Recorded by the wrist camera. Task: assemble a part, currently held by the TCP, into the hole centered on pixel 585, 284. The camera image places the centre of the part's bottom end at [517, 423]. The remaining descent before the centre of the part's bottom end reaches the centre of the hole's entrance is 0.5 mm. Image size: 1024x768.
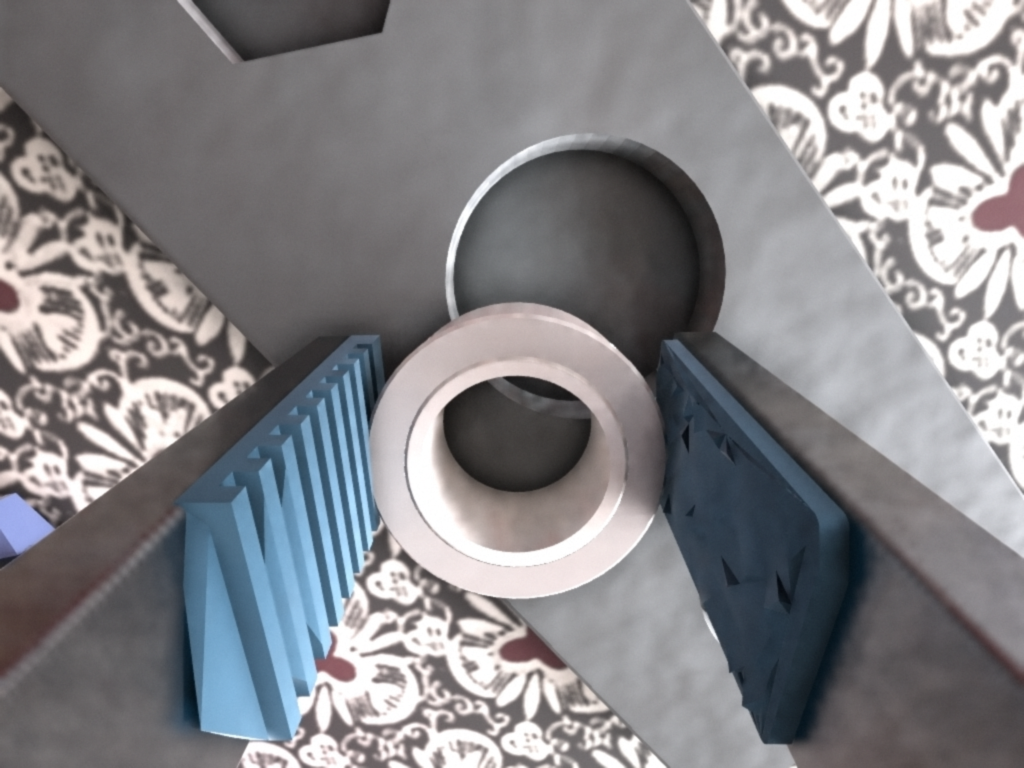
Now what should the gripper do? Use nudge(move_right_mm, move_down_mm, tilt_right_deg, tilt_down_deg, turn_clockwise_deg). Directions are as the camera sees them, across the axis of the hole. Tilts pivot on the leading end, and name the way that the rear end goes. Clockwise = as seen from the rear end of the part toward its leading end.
nudge(10.6, -22.4, 1, 0, 0)
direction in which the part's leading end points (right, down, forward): [0.02, -0.23, 0.97]
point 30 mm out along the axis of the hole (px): [627, 298]
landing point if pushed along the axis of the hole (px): [517, 422]
